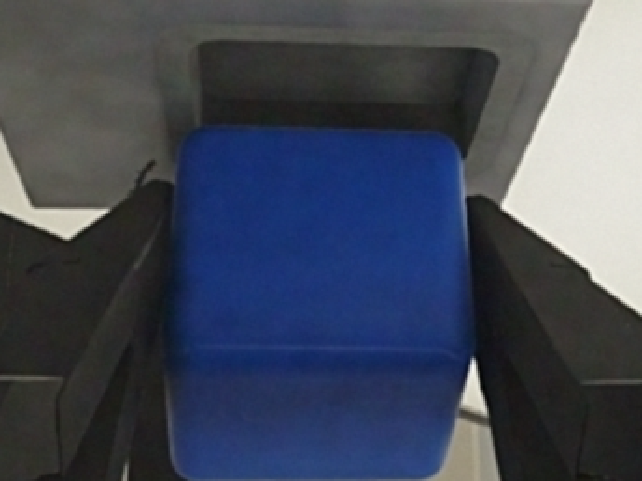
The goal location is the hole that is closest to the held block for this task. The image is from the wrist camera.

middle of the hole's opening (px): (339, 110)
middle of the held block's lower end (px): (316, 198)
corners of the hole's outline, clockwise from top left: (186, 38), (504, 48), (463, 167), (198, 162)
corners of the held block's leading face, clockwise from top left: (187, 116), (454, 124), (426, 268), (192, 264)
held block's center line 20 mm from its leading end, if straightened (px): (315, 322)
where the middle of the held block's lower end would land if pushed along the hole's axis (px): (316, 163)
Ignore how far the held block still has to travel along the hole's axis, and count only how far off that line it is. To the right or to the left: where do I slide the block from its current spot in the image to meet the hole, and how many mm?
To the right, 3 mm
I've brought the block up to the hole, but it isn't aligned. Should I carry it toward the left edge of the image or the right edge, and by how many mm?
The right edge, 3 mm
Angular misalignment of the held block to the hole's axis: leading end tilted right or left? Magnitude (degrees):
0°
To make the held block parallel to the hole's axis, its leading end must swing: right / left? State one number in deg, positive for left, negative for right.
0
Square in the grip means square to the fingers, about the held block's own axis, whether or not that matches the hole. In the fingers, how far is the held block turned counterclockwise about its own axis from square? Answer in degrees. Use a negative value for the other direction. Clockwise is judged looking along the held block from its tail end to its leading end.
-1
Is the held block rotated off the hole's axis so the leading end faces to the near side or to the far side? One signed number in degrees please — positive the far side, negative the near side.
+15
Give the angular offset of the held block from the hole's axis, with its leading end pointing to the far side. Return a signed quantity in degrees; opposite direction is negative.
+15
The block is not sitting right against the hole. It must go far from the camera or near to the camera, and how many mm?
Near to the camera, by 20 mm.
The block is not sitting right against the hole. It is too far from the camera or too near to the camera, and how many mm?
Too far from the camera, by 20 mm.
